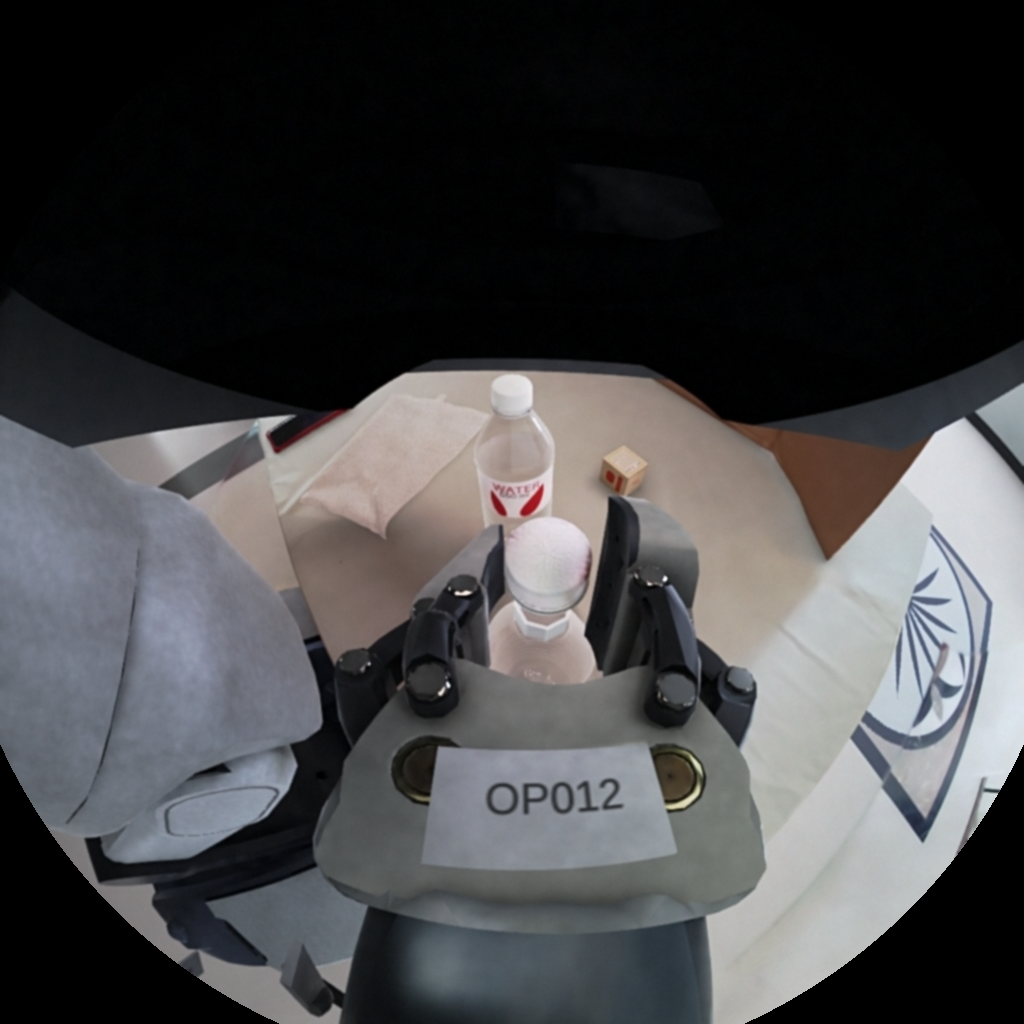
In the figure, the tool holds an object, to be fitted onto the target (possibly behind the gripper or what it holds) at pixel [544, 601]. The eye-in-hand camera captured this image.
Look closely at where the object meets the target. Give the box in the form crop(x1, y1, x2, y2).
crop(480, 520, 620, 660)
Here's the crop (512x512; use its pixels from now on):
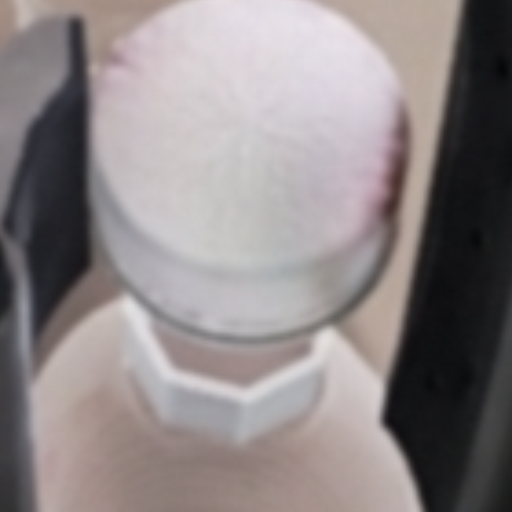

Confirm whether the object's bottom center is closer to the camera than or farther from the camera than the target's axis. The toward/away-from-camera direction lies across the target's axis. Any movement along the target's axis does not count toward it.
Closer

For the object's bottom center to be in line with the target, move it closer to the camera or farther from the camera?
Farther

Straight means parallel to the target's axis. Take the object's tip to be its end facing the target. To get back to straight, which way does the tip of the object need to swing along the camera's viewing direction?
Toward the camera

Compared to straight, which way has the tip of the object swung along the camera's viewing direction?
Away from the camera

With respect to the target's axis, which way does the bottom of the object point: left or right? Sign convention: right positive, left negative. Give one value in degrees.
0
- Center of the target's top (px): [234, 298]
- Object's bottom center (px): [246, 201]
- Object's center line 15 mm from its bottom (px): [253, 141]
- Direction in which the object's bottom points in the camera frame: [0.04, 0.54, 0.84]
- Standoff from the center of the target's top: 27 mm
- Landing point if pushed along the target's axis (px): [234, 305]
